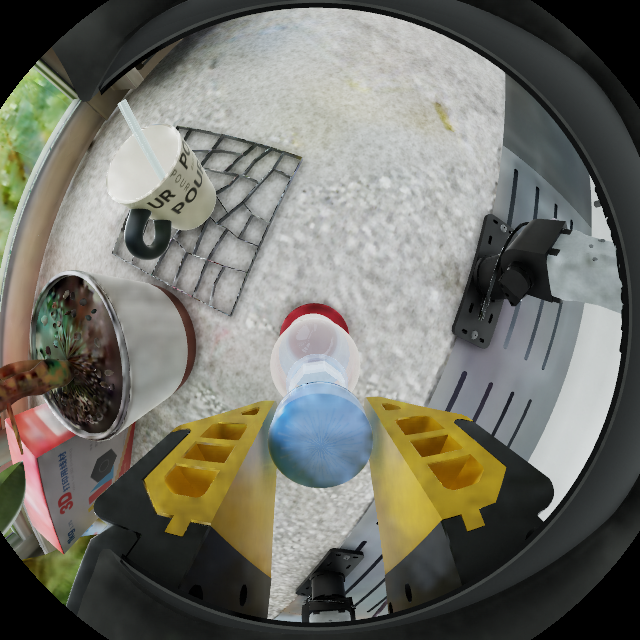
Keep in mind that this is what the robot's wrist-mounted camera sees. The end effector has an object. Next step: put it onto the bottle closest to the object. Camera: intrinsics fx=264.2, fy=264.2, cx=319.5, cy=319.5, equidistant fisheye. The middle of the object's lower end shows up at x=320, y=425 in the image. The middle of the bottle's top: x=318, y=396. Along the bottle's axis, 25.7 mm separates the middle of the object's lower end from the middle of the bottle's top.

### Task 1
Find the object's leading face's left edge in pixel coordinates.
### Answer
x=274, y=427
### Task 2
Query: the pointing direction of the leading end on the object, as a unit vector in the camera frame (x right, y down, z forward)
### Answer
[-0.01, 0.06, 1.00]
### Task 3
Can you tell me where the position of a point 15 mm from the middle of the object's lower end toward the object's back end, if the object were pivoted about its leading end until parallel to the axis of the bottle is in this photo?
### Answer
x=321, y=445
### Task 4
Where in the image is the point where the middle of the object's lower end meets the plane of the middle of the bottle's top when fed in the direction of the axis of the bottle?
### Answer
x=317, y=400
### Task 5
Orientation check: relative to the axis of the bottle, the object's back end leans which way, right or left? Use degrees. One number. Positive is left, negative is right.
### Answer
1
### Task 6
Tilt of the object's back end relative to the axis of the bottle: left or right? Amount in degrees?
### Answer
Left, 1°
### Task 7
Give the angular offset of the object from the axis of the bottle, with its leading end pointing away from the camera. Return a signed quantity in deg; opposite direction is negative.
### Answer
6
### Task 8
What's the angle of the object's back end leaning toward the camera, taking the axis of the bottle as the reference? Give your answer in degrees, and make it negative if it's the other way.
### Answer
6
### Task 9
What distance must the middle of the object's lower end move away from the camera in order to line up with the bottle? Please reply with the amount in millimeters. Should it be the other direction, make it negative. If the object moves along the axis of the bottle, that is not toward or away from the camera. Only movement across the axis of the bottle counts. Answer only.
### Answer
-1.8
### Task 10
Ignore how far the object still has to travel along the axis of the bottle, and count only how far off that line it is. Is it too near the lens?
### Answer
No
